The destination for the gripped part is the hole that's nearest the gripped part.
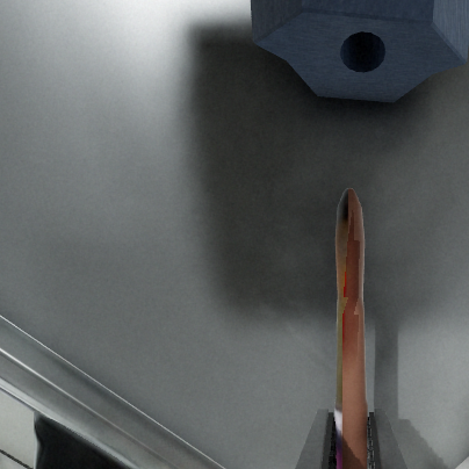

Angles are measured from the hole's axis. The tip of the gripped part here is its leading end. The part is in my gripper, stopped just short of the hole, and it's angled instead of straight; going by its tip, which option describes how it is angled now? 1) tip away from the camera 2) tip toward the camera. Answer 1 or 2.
1
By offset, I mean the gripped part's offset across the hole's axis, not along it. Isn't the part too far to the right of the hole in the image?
No
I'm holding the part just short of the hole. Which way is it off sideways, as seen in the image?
Left.
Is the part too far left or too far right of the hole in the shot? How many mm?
Left, 4 mm
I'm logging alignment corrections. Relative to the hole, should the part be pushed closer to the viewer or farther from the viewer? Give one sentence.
It should be pushed closer to the viewer.
